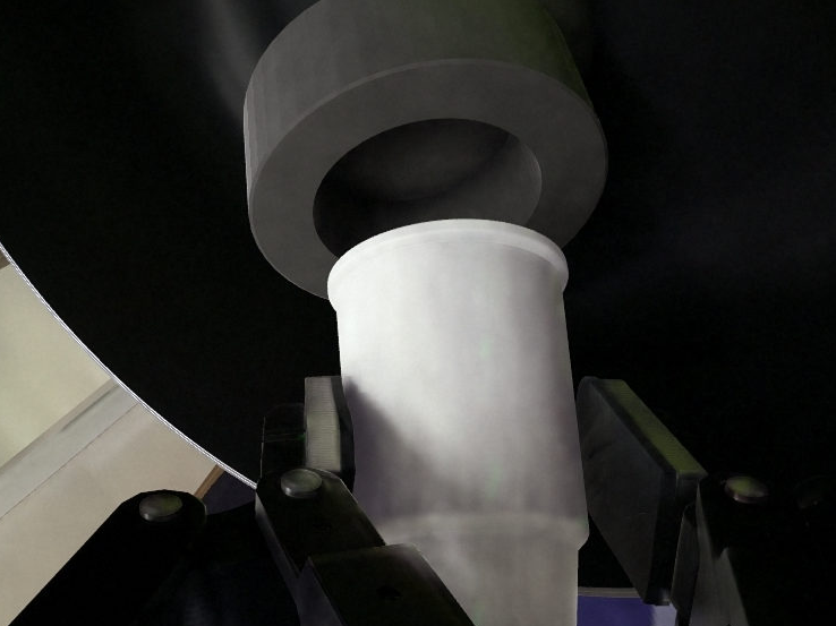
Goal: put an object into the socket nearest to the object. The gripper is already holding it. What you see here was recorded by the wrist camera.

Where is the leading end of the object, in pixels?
(444, 279)

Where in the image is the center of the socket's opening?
(425, 205)

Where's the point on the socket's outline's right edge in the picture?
(541, 178)

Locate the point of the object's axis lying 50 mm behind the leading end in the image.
(469, 541)

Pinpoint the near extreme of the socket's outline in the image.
(407, 123)

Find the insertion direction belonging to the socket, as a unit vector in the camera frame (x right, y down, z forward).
[-0.05, -0.78, 0.62]

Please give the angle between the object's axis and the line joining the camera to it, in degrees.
62.4 degrees

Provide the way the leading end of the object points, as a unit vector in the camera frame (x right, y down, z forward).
[0.01, -0.88, 0.47]

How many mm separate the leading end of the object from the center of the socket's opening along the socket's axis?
29 mm

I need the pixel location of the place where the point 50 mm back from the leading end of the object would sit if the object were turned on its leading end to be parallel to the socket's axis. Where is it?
(499, 523)

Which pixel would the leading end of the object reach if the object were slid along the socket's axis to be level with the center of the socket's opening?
(420, 173)

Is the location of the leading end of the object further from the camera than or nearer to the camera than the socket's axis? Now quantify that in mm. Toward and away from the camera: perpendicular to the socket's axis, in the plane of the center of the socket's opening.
nearer, 10 mm

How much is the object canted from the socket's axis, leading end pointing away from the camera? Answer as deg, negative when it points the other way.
-9.2

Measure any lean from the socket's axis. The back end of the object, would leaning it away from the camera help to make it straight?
No

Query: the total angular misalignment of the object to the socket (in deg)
11.2 degrees
